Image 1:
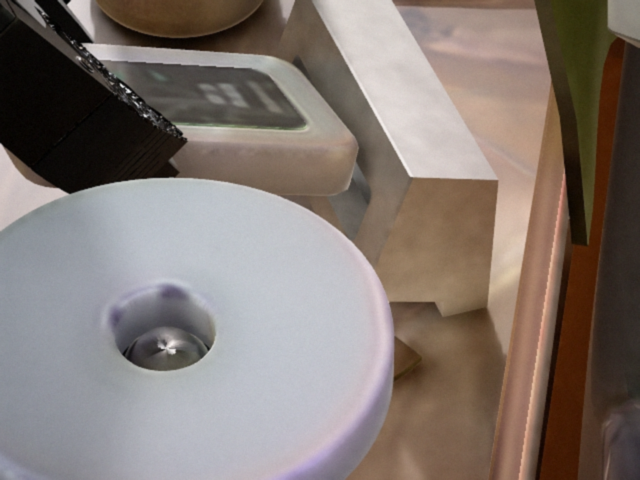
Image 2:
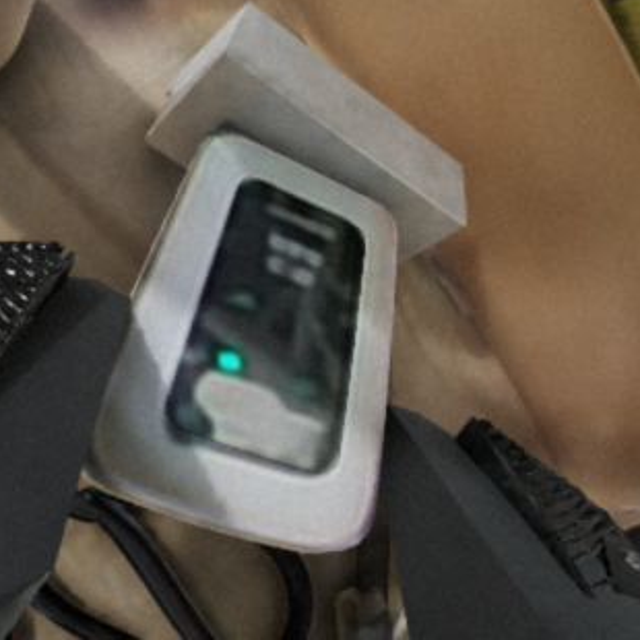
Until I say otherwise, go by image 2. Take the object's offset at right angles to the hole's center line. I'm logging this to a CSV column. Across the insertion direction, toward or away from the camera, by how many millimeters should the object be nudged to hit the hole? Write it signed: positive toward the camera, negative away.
-6.4
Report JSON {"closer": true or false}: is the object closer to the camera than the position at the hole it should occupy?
{"closer": true}
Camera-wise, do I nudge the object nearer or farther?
farther
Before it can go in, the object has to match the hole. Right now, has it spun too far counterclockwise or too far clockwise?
counterclockwise
